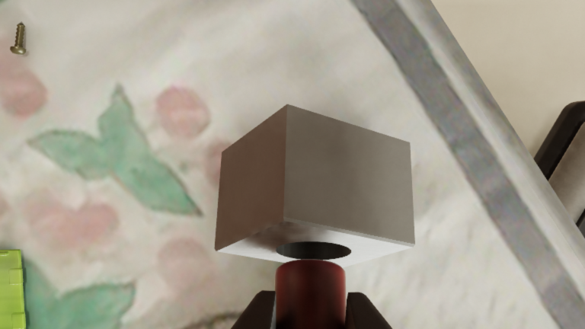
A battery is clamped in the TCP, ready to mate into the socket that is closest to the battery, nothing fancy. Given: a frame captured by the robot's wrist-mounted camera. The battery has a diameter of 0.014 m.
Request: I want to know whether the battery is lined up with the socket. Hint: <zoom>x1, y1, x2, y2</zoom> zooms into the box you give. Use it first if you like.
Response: <zoom>230, 179, 380, 329</zoom>
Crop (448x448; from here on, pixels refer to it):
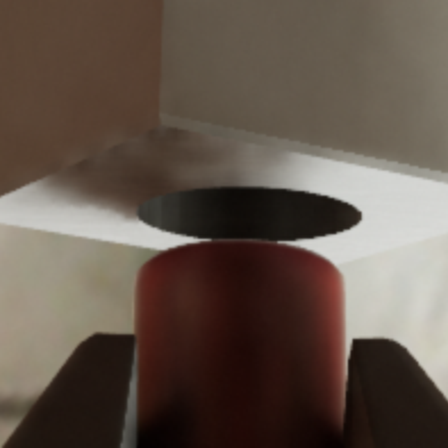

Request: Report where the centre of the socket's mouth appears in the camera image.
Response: (248, 216)

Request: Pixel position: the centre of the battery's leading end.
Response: (239, 254)

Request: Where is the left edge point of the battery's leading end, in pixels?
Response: (140, 253)

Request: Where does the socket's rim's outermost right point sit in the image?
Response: (362, 218)

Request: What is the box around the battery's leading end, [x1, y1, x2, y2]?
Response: [140, 220, 338, 285]

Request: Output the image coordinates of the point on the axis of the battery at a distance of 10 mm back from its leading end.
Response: (238, 402)

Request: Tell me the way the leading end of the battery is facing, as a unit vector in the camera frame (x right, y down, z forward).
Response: [0.02, -0.88, 0.47]

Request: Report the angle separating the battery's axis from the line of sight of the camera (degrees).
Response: 71°

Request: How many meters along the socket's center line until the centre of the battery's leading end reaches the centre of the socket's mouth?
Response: 0.0030 m

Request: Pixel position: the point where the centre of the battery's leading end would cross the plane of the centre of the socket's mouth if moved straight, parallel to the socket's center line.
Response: (240, 210)

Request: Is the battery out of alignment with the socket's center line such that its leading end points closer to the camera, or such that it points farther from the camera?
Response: farther

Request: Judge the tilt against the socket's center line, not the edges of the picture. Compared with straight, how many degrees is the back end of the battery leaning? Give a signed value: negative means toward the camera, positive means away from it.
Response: -6°

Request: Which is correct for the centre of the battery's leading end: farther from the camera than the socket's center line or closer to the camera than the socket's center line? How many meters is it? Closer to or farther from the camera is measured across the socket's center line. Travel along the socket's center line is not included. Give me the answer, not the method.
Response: closer, 0.0015 m

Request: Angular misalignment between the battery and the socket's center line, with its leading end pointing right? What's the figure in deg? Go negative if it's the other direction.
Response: 0
